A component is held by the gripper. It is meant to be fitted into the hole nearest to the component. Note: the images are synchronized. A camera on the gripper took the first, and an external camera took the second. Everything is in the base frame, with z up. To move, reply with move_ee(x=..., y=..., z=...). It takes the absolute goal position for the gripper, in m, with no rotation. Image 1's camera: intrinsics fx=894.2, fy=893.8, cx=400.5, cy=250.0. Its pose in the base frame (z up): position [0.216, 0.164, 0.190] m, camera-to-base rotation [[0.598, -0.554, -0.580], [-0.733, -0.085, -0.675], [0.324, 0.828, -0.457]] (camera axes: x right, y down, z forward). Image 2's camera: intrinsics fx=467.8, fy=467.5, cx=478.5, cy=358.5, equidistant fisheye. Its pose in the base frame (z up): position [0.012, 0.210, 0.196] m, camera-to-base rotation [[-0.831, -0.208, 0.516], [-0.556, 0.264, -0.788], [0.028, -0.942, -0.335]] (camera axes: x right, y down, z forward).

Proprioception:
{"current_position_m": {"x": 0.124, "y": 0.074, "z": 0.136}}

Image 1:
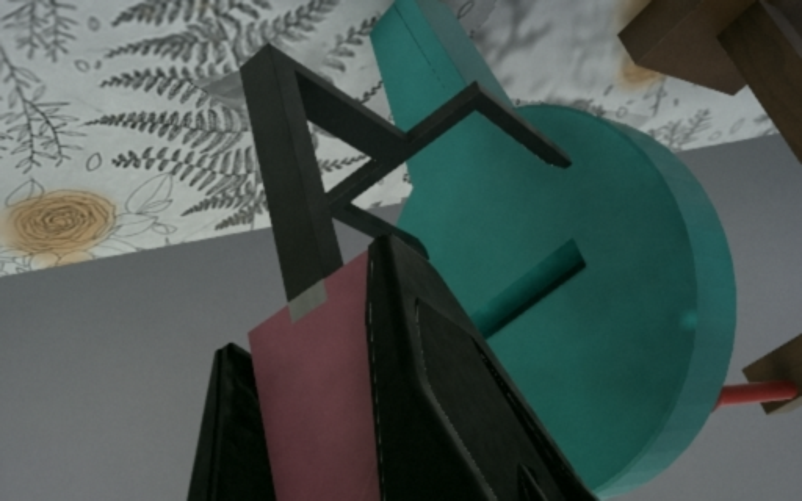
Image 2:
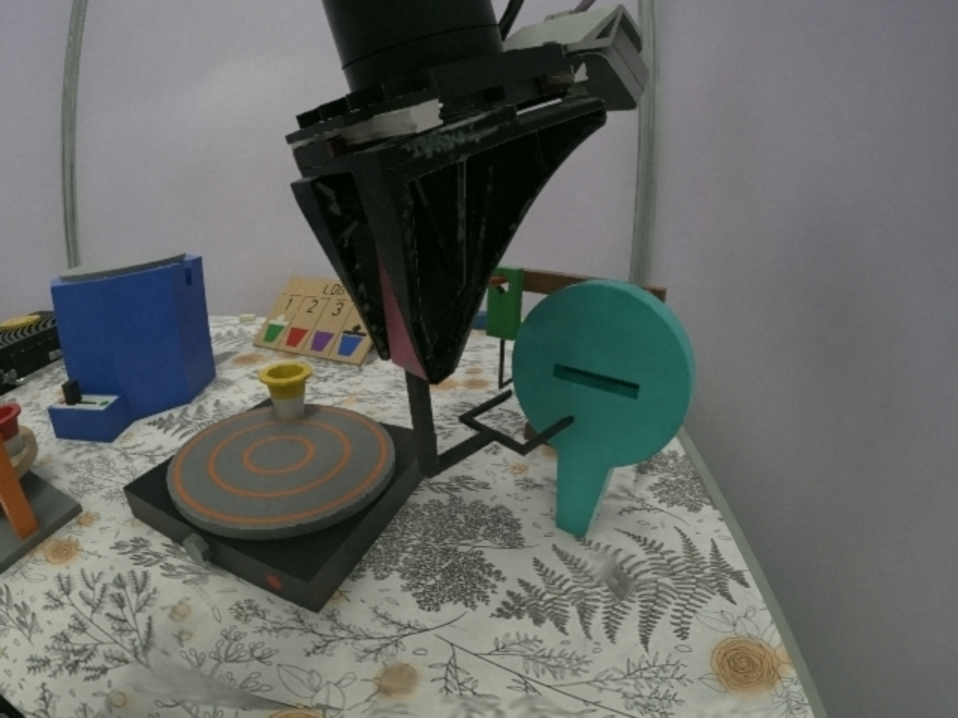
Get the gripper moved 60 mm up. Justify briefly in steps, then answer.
Now at {"x": 0.124, "y": 0.074, "z": 0.136}
Move by {"x": 0.000, "y": 0.000, "z": 0.060}
x: 0.124 + 0.000 = 0.124
y: 0.074 + 0.000 = 0.074
z: 0.136 + 0.060 = 0.196
Answer: move_ee(x=0.124, y=0.074, z=0.196)
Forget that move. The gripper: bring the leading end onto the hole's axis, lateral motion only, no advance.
move_ee(x=0.102, y=0.074, z=0.148)
